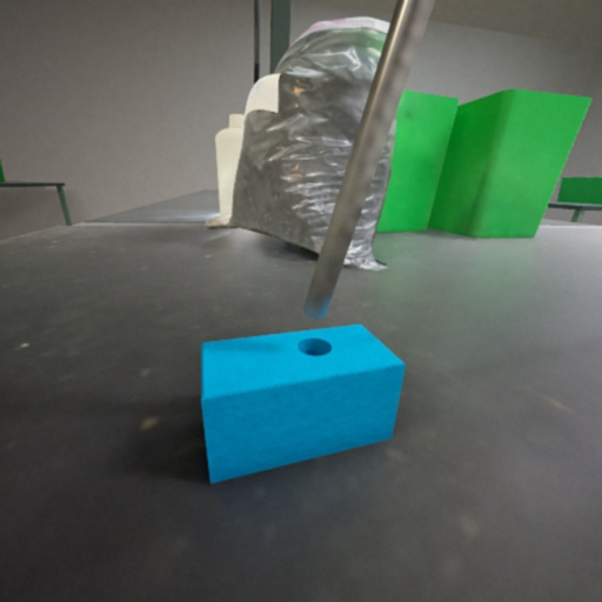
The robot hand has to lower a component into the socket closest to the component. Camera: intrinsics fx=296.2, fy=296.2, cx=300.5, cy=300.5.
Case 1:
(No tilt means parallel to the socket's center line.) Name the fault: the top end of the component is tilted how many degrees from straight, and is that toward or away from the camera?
4 degrees toward the camera
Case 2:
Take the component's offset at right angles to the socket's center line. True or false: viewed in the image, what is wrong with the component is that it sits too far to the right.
False
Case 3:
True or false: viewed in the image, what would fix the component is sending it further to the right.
True
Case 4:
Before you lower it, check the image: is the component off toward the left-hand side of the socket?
Yes
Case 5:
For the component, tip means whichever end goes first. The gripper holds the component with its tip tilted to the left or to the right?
The tip is tilted to the left.
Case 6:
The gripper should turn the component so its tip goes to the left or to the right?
So the tip goes to the right.
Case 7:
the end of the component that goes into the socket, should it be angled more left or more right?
right
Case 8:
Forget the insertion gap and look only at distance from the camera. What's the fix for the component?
Move it away from the camera.
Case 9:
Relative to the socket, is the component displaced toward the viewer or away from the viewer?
Toward the viewer
